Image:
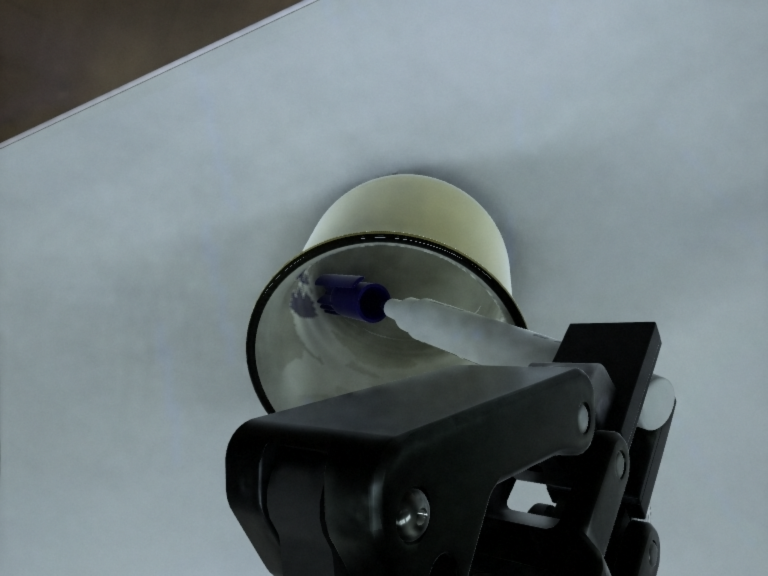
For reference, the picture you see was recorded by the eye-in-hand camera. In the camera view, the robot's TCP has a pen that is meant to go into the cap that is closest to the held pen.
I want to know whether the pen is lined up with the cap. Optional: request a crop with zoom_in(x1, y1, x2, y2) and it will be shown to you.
zoom_in(350, 240, 450, 340)
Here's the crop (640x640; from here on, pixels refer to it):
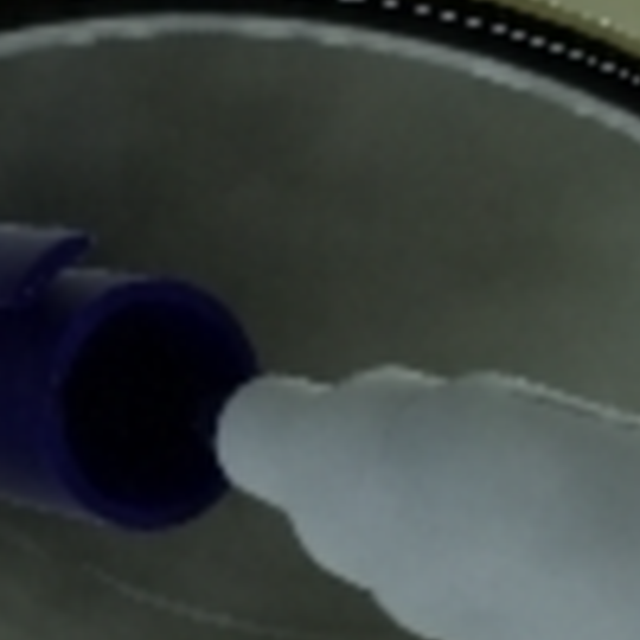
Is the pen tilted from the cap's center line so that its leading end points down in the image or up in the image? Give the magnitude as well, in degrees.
Up, 6°
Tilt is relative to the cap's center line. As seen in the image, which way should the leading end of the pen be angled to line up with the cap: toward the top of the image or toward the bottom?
bottom
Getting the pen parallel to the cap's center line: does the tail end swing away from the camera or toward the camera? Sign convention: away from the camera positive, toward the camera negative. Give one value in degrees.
-2
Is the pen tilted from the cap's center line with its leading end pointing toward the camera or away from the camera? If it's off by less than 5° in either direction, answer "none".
none
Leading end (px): (203, 410)
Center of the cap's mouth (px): (155, 404)
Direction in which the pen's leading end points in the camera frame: [-0.52, -0.17, 0.84]
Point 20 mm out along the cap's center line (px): (327, 433)
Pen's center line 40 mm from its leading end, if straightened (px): (590, 474)
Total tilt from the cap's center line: 6°
